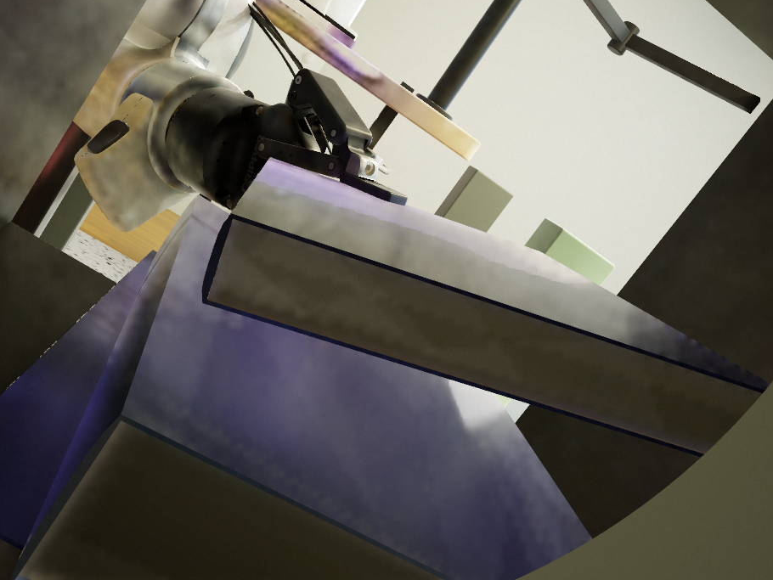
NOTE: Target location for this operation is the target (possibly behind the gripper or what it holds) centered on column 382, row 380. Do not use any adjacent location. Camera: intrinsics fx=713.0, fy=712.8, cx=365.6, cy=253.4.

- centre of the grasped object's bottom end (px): (427, 291)
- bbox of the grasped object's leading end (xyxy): [200, 197, 770, 479]
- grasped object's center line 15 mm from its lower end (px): (439, 259)
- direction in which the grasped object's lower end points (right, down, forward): [-0.33, 0.93, 0.15]
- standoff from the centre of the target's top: 40 mm
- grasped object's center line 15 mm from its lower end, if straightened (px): (448, 263)
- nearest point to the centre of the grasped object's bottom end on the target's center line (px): (437, 305)
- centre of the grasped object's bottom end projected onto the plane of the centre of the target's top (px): (374, 362)

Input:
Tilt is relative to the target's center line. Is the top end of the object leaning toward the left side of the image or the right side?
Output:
Left side

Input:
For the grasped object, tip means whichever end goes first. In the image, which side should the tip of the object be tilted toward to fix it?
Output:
Left

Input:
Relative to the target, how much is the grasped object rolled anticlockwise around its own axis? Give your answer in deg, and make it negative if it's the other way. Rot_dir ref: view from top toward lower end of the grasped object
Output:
-6

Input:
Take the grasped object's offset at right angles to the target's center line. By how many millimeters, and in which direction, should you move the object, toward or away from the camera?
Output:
15 mm toward the camera

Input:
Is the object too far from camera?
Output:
Yes

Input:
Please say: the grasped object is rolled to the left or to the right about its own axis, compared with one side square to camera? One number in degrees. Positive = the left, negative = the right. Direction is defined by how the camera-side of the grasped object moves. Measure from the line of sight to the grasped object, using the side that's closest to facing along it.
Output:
-14
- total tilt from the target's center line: 16°
